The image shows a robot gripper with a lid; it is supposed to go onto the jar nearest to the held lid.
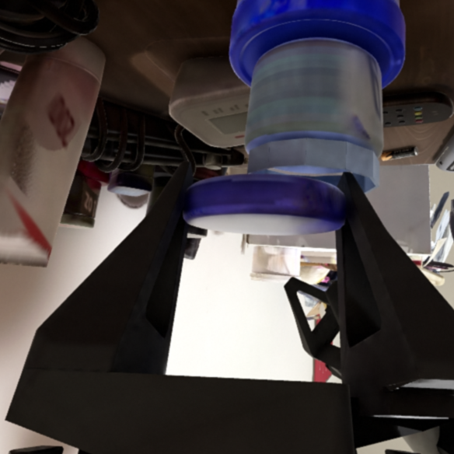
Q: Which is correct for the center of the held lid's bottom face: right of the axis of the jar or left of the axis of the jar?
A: left
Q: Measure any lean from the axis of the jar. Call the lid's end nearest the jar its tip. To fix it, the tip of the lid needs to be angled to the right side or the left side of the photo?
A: It needs to be angled to the right side.
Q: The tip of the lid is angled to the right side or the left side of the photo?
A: It is angled to the left side.
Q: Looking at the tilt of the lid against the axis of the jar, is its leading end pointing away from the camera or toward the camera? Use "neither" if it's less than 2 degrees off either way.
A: neither
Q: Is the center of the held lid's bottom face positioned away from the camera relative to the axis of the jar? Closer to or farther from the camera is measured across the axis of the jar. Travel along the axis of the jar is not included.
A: no
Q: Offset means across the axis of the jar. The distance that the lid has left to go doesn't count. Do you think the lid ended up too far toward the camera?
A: Yes
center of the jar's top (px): (310, 184)
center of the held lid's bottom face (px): (266, 192)
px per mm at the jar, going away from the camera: 0.6
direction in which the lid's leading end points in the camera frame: [0.05, -0.96, 0.28]
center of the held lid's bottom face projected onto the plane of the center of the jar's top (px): (267, 175)
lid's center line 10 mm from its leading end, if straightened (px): (264, 218)
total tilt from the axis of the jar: 2 degrees
